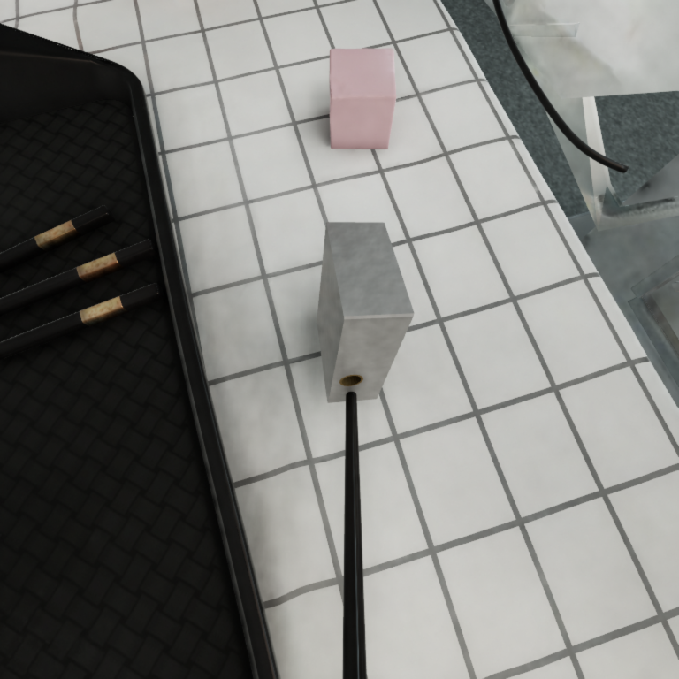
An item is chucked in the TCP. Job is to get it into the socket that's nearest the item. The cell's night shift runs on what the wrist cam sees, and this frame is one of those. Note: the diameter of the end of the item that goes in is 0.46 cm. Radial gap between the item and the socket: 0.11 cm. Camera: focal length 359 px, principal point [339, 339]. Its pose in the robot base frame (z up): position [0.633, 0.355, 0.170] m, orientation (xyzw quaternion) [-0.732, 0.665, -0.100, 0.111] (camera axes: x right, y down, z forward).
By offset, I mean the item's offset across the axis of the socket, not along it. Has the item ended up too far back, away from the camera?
Yes

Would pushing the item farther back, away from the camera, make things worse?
Yes

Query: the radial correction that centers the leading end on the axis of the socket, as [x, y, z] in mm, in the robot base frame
[2.7, 0.4, 8.8]

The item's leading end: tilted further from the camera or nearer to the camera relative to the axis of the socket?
Further

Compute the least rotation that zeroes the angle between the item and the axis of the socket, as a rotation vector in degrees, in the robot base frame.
[3, -4, 8]

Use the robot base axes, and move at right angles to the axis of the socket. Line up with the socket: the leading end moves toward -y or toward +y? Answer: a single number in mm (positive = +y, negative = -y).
0

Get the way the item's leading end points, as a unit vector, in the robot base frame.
[0.93, 0.08, -0.36]

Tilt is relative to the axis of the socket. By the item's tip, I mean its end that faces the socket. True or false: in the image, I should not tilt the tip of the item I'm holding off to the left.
False
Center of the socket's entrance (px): [351, 380]
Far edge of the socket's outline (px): [352, 385]
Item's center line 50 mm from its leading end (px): [353, 547]
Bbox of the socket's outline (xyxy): [341, 375, 361, 385]
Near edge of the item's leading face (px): [350, 390]
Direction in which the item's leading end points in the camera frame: [0.01, -0.79, 0.62]
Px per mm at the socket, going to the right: 2.9

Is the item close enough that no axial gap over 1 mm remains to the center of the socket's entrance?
Yes
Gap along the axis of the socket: 0 mm
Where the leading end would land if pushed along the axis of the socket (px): [351, 392]
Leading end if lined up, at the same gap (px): [351, 381]
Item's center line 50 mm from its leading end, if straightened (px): [378, 546]
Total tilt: 9 deg
